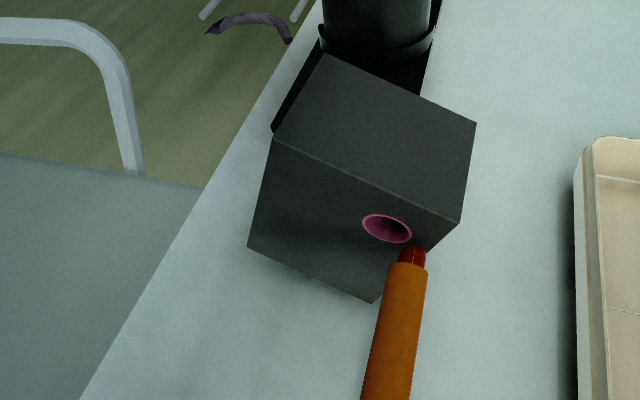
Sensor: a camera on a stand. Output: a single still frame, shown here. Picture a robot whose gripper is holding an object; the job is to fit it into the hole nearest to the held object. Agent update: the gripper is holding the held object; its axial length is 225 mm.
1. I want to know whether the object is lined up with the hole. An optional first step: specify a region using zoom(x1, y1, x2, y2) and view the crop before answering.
zoom(290, 170, 510, 390)
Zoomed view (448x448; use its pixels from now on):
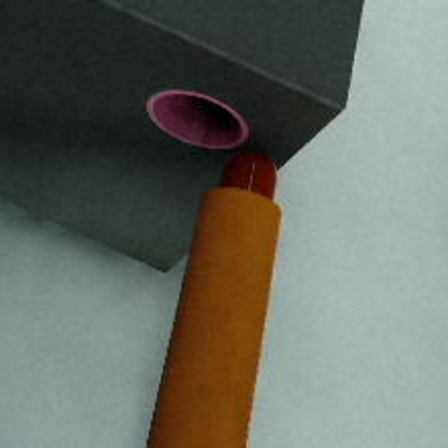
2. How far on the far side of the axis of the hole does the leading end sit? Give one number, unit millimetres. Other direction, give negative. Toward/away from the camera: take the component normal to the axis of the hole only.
3.5
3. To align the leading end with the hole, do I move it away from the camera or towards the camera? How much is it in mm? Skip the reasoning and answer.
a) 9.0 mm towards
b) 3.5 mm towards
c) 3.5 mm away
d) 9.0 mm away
b
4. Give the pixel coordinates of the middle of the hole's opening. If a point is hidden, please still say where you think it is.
(196, 120)
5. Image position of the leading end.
(252, 158)
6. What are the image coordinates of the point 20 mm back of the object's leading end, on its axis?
(225, 294)
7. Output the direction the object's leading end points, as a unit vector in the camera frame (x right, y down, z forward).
[0.30, -0.74, 0.60]
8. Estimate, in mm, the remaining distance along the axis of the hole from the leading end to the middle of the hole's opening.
1.1 mm
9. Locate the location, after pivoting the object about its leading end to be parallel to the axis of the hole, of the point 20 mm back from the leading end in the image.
(219, 293)
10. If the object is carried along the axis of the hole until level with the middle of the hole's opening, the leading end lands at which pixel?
(254, 152)
